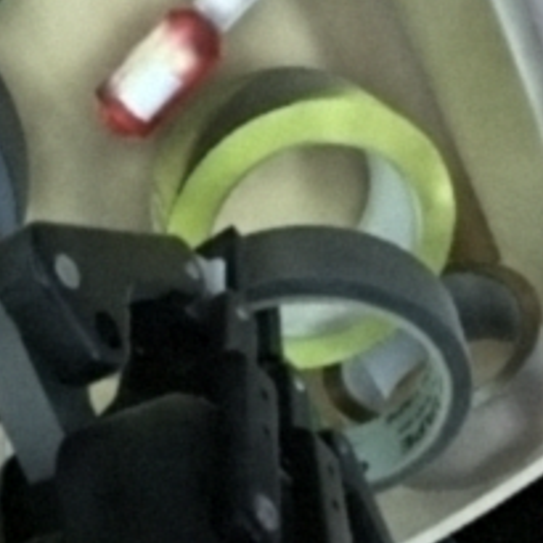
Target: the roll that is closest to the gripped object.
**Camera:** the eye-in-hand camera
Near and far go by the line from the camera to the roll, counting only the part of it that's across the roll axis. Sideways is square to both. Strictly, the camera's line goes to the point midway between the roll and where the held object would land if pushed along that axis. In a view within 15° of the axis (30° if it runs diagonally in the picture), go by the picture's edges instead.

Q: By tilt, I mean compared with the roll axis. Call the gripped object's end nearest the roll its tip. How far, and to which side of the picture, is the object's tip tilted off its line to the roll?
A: 16° to the right
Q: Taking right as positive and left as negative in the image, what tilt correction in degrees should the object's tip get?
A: -16°
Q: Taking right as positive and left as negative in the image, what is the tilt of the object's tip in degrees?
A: 16°
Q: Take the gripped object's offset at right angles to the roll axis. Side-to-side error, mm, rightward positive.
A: -20.1 mm
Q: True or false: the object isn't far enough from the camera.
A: False
